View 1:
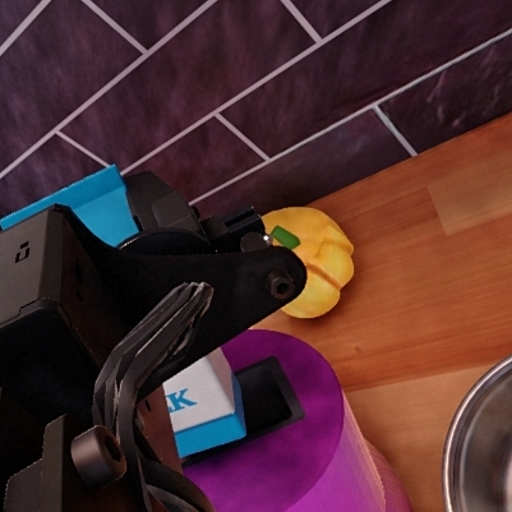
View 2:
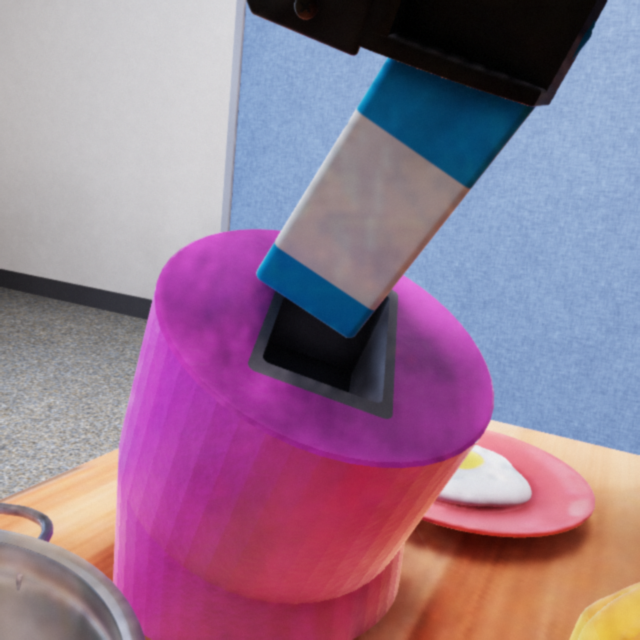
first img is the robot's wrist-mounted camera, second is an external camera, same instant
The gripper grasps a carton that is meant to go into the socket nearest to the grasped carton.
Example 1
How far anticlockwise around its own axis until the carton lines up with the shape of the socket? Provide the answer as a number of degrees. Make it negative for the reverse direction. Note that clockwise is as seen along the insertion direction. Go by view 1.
7
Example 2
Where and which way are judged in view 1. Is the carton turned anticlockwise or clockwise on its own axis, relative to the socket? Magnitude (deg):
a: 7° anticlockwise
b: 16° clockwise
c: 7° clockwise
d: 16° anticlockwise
c
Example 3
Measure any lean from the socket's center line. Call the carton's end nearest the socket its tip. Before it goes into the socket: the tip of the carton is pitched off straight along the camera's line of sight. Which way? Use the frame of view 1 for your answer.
Toward the lens
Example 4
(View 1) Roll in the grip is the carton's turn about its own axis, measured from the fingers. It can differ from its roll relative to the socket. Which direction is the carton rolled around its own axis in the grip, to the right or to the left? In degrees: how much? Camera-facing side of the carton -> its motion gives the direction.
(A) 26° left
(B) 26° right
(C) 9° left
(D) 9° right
C
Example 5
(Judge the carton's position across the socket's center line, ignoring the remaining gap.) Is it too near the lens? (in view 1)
Yes
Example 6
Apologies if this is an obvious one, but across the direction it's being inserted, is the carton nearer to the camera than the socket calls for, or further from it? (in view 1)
nearer
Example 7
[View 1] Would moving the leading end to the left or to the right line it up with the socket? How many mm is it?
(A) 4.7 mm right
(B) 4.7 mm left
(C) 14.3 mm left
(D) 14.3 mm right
D
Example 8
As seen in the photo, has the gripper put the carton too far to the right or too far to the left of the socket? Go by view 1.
It has put it too far to the left.
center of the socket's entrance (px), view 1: (221, 412)
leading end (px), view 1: (185, 430)
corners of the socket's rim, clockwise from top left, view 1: (160, 408), (267, 362), (293, 416), (170, 467)
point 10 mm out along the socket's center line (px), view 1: (210, 393)
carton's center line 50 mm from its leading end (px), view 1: (119, 310)
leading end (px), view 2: (324, 271)
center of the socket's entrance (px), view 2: (334, 323)
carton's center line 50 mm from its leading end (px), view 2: (446, 94)
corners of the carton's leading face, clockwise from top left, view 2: (303, 213), (380, 265), (350, 343), (251, 278)
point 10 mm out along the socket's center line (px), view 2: (349, 290)
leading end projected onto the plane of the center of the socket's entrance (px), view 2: (317, 287)
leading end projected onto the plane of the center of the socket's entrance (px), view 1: (191, 440)
